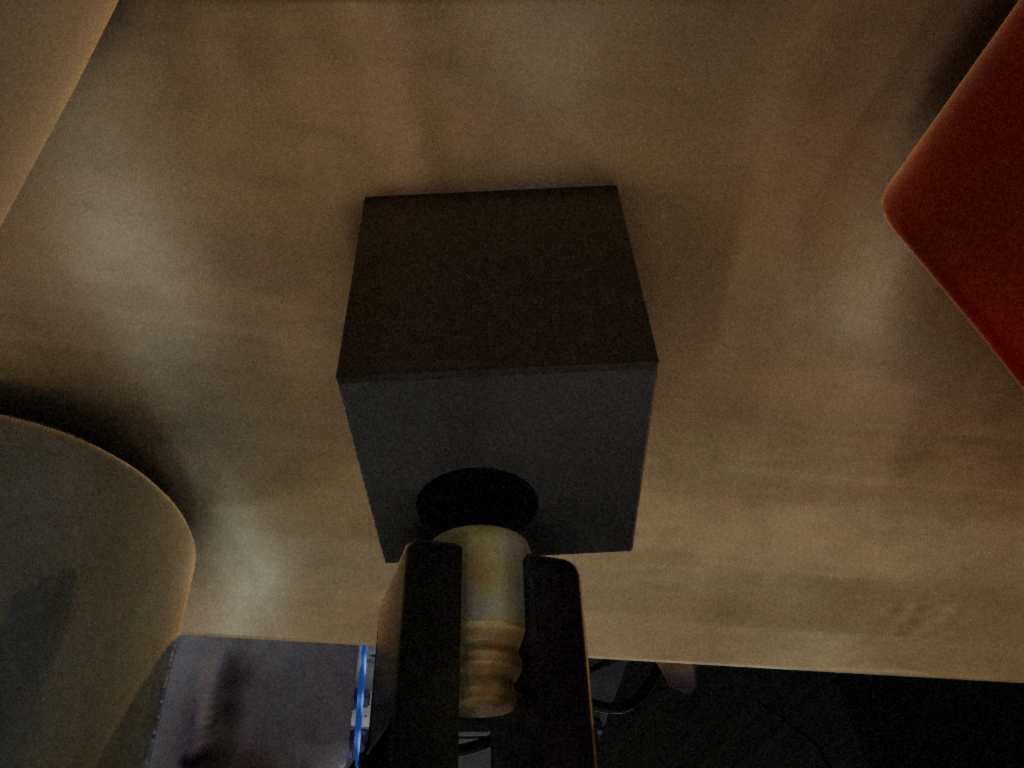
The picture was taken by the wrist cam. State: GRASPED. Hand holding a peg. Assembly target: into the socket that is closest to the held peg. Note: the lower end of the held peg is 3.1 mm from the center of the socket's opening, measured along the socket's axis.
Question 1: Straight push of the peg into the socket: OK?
No. Tilt the peg's back end 8° closer to the camera, pivoting on its leading end. Move the peg 5 mm closer to the camera. Then push it straight in.
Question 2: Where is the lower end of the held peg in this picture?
[479, 545]
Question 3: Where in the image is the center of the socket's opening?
[477, 505]
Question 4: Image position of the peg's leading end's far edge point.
[479, 567]
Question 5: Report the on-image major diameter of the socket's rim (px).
123 px
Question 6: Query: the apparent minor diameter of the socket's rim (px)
73 px
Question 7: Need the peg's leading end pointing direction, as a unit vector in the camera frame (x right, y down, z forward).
[-0.02, -0.80, 0.60]
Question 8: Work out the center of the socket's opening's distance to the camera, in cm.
10.7 cm
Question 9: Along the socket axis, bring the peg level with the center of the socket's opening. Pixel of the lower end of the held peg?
[479, 526]
